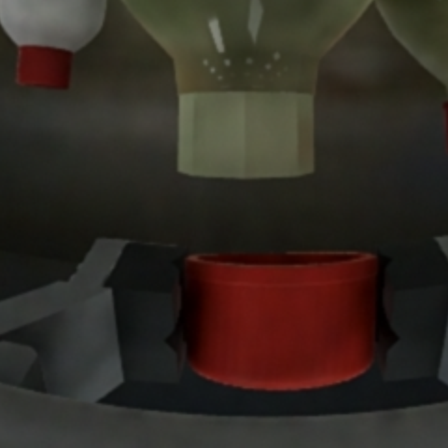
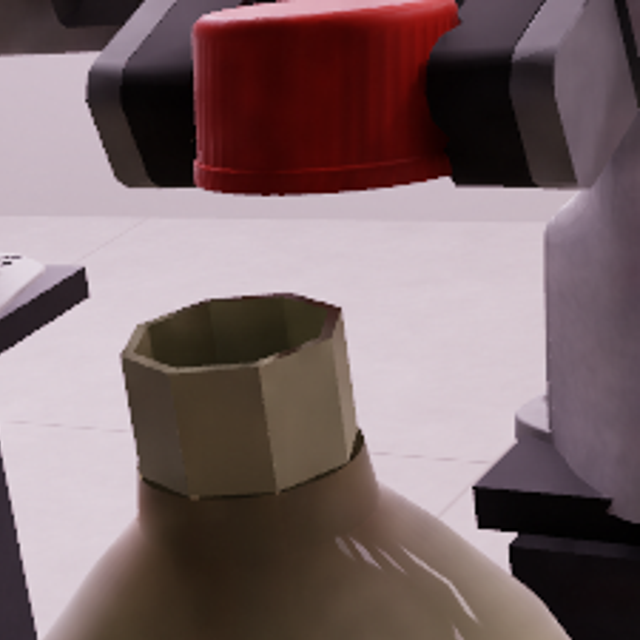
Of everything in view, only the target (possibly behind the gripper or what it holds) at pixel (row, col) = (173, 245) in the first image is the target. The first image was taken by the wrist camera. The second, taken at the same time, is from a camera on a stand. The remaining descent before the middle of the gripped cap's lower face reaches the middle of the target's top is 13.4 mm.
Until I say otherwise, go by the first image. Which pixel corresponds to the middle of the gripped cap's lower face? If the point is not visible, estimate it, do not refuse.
(281, 258)
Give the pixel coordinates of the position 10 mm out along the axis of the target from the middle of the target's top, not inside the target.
(244, 224)
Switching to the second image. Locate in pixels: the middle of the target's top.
(229, 330)
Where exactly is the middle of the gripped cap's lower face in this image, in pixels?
(332, 173)
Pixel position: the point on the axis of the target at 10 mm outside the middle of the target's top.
(216, 246)
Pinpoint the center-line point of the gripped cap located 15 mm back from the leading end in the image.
(324, 40)
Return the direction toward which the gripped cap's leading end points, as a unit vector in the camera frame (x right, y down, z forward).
[0.10, 0.97, 0.23]
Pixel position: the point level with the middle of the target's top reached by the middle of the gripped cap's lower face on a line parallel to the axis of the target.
(346, 284)
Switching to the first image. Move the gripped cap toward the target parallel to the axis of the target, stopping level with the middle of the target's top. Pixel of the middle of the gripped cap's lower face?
(281, 179)
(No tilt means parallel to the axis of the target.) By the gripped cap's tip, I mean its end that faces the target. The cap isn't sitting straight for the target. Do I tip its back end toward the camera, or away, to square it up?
Away
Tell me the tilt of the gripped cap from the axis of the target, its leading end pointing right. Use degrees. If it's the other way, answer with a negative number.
0
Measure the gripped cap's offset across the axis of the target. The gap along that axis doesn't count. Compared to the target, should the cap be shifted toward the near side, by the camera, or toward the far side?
Toward the far side, 15.9 mm.
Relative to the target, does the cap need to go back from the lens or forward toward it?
Back from the lens, 15.9 mm.
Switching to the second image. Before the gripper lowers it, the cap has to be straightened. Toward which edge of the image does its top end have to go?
Left
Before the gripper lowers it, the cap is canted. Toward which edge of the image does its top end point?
Right
